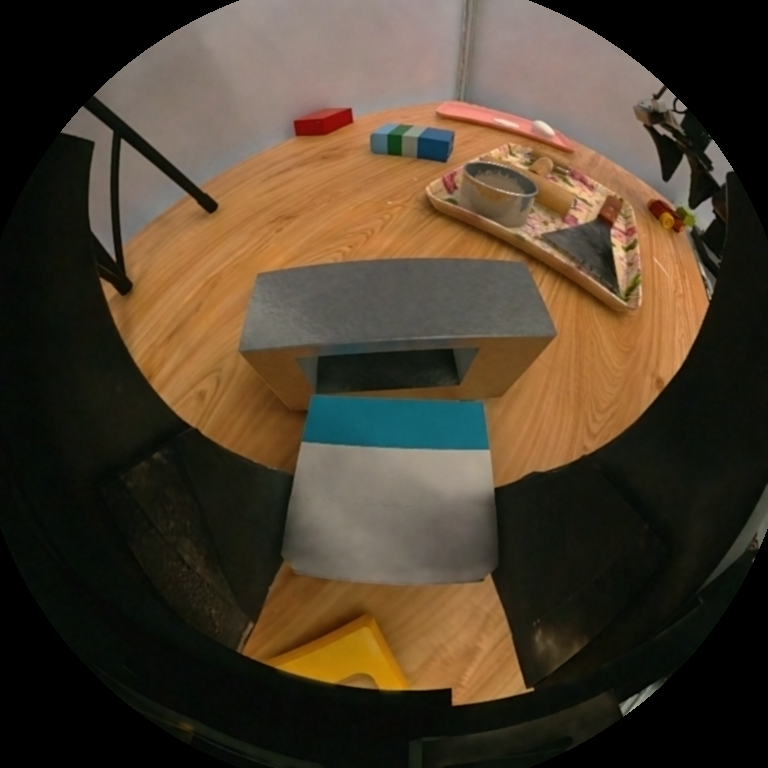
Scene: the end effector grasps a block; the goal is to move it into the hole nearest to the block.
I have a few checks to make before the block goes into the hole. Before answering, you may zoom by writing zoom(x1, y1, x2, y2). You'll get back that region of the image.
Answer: zoom(200, 320, 560, 680)
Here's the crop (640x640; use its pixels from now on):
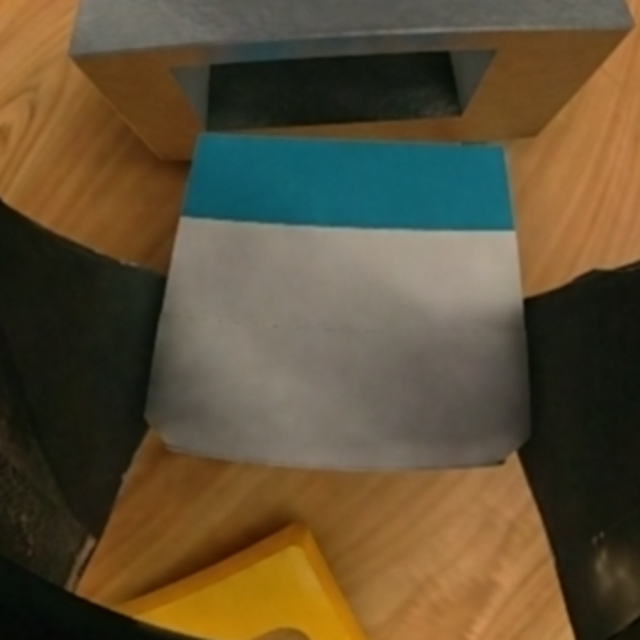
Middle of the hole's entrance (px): (334, 94)
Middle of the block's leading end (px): (349, 178)
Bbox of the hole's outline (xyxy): [167, 48, 498, 132]
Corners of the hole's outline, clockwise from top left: (167, 67), (498, 48), (461, 116), (206, 132)
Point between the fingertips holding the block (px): (344, 294)
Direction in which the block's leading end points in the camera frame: [0.06, -0.81, 0.59]
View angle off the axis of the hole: 64°
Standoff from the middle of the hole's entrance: 16 mm
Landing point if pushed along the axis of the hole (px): (344, 113)

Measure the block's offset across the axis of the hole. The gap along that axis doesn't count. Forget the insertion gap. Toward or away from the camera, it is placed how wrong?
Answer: Too far away from the camera

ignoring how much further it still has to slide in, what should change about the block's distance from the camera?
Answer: make it closer

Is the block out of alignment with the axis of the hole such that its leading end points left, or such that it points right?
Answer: Right

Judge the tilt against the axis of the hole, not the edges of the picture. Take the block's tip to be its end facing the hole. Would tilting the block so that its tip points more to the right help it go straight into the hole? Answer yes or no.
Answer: no

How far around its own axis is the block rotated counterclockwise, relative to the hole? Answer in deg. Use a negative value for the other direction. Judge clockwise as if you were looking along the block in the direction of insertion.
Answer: 0

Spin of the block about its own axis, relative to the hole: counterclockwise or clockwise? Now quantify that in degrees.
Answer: 0°

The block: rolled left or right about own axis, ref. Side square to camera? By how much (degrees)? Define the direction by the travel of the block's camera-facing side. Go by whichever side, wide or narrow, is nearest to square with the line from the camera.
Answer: 0°

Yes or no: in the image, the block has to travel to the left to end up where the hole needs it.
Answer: Yes

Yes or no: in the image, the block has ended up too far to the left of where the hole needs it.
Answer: No

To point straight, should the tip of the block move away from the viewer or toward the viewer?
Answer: toward

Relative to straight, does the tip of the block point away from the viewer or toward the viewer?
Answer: away
